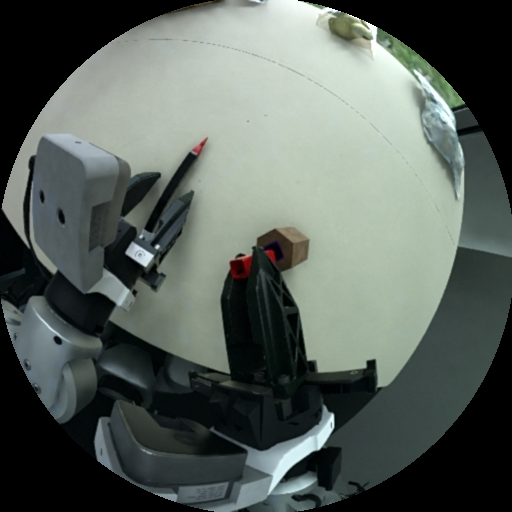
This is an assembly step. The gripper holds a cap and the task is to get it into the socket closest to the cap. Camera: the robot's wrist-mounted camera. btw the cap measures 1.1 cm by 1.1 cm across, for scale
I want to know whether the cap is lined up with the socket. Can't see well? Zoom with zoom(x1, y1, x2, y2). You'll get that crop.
zoom(200, 220, 300, 320)
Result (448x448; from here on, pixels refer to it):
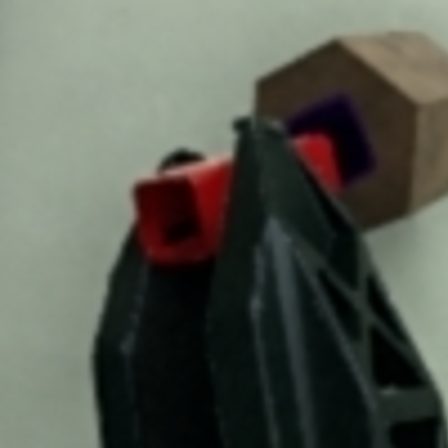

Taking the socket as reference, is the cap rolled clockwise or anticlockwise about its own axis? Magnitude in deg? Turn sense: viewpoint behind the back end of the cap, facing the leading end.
clockwise, 13°

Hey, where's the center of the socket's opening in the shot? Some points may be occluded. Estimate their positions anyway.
(328, 145)

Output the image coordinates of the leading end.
(310, 168)

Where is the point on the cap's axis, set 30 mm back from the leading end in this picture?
(193, 210)

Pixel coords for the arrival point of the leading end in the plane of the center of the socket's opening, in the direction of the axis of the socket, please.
(332, 161)
